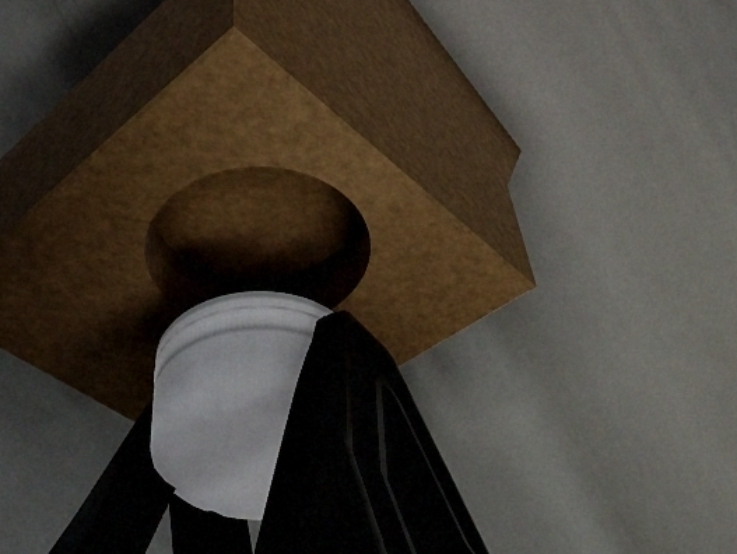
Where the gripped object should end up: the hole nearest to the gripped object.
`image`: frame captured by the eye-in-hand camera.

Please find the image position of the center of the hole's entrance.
(257, 254)
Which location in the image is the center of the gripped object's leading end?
(257, 360)
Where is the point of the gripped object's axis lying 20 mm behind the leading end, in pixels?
(260, 466)
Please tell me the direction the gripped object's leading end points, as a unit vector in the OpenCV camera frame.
[0.00, -0.71, 0.70]
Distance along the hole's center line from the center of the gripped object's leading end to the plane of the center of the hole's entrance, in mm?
12.2 mm
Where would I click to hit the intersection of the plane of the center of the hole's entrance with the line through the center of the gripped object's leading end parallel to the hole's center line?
(256, 304)
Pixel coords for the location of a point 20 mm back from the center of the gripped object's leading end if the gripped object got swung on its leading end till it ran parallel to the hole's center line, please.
(259, 466)
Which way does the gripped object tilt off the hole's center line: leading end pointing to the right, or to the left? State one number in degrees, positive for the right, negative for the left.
0
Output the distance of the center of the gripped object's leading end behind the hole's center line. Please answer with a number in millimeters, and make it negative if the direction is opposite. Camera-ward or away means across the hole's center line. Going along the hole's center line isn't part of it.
11.7
